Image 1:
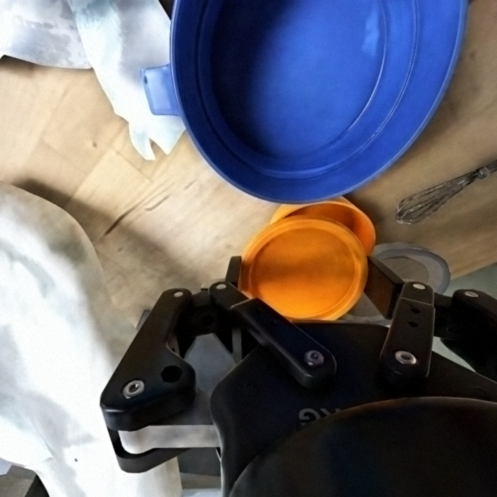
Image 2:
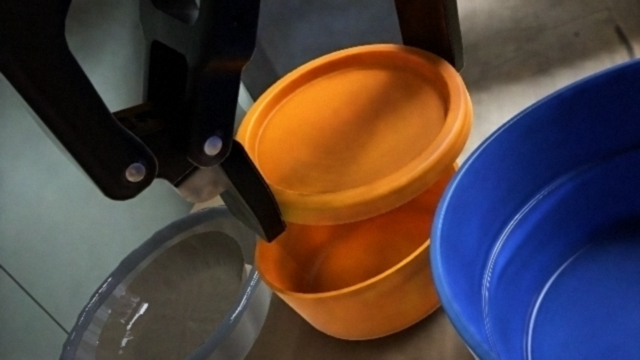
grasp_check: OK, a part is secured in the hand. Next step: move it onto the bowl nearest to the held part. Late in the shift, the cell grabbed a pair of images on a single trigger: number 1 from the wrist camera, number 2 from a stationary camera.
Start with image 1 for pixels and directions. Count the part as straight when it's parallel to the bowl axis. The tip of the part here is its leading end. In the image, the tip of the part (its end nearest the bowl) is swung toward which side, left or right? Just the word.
left

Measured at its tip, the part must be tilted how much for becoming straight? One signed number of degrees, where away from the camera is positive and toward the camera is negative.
-15°

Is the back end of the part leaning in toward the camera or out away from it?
toward

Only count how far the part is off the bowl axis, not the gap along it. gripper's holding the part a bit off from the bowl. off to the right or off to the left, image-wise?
to the left
